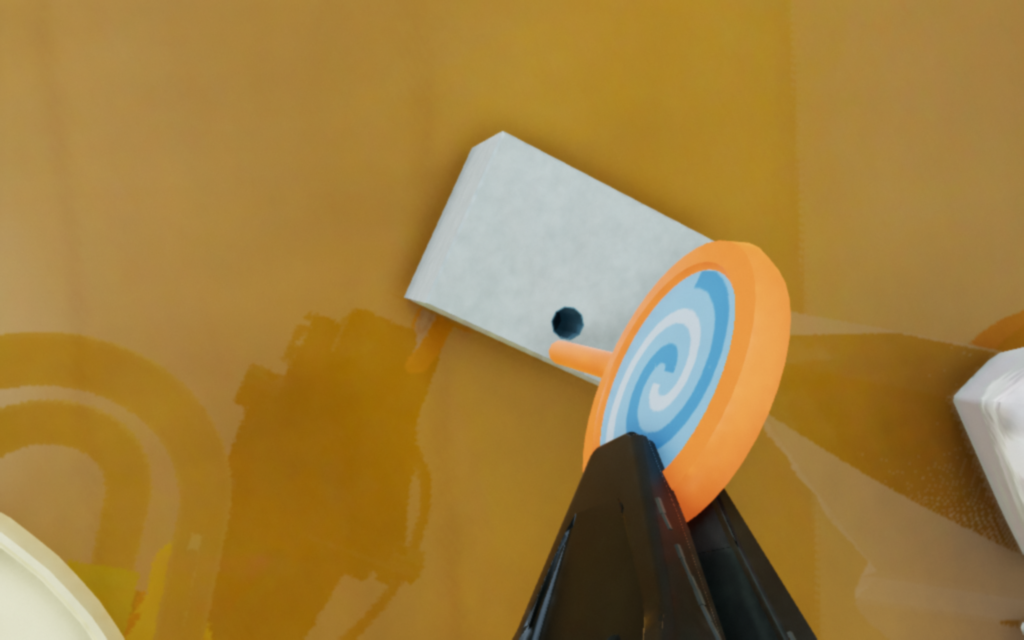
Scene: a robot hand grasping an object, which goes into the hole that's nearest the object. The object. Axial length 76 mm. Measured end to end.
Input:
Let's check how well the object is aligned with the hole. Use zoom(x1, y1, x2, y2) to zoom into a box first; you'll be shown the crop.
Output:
zoom(470, 260, 620, 410)
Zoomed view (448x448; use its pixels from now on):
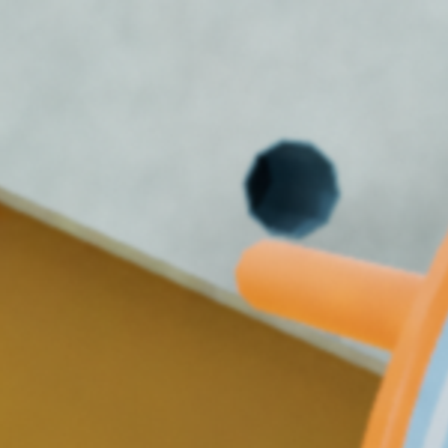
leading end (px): (263, 273)
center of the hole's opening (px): (291, 188)
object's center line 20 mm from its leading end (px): (367, 302)
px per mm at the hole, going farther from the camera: 14.0
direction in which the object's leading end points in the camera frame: [-0.25, -0.05, 0.97]
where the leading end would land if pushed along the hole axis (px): (220, 260)

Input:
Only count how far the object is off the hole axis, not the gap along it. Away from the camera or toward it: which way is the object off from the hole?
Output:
toward

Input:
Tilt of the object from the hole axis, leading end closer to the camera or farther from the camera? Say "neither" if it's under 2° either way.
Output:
neither
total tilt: 1°
